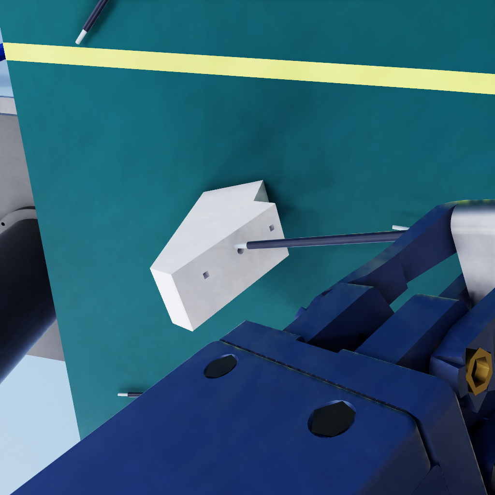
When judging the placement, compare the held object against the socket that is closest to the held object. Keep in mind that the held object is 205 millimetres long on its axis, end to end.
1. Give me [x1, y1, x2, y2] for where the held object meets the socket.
[200, 190, 300, 290]
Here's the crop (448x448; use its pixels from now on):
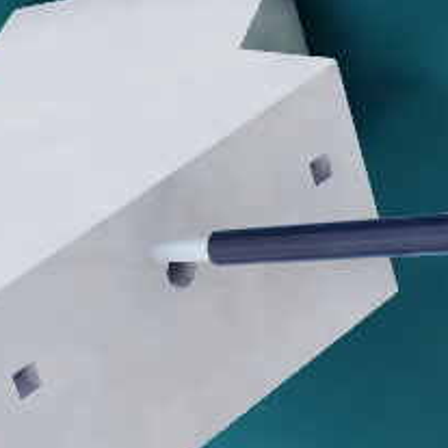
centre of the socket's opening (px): (182, 269)
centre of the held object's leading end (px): (159, 252)
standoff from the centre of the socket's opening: 2.6 mm
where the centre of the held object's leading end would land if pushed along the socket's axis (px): (144, 249)
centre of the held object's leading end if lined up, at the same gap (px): (197, 272)

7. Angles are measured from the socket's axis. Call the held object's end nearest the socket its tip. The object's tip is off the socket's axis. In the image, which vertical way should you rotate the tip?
Up

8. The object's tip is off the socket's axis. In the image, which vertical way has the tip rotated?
Down

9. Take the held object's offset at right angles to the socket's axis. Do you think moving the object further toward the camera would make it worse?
Yes

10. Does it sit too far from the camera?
No.
